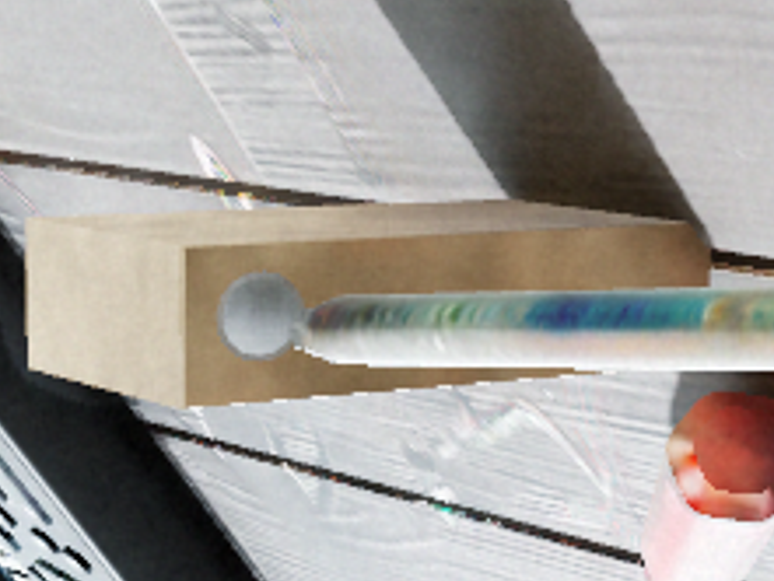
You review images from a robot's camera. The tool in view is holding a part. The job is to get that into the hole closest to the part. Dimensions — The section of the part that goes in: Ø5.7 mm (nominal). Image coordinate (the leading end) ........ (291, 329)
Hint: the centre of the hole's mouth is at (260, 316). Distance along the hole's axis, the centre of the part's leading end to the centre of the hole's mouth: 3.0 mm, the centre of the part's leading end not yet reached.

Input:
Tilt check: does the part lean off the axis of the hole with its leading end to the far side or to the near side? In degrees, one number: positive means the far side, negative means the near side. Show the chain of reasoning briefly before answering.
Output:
If it were straight, the part would be seen about 27° from end-on
It's seen about 24° from end-on
Its tail end leans 27 - 24 = 3° to the near side, so its leading end points to the far side
Answer: +3
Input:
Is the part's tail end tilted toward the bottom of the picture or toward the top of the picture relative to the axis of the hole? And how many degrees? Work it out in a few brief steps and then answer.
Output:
Leading end at (291, 329)
50 mm back along its center line: (589, 329)
If it were straight, that would be at (605, 397)
The difference has a component of 63.3 px toward the top of the picture
At about 13.69 px/mm, that's 63.3 / 13.69 = 4.6 mm
Its tail end leans asin(4.6 / 50) = 5° that way, so its leading end points toward the bottom of the picture
Answer: Up, 5 deg
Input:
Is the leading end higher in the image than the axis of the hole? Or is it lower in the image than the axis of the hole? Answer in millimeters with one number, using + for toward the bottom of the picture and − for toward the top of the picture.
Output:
+0.5
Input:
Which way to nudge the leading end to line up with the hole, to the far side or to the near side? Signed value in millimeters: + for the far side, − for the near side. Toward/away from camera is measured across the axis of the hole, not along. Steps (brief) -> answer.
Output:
Leading end at (291, 329), hole at (260, 316)
Gap along the axis ≈ 3.0 mm
Pushed straight in, it lands at (275, 326)
Its miss has a component of 17.0 px to the far side
Scale that way ≈ 11.05 px/mm
Offset = 17.0 / 11.05 = 1.5 mm
Answer: -1.5
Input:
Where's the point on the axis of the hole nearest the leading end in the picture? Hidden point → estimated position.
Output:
(276, 319)
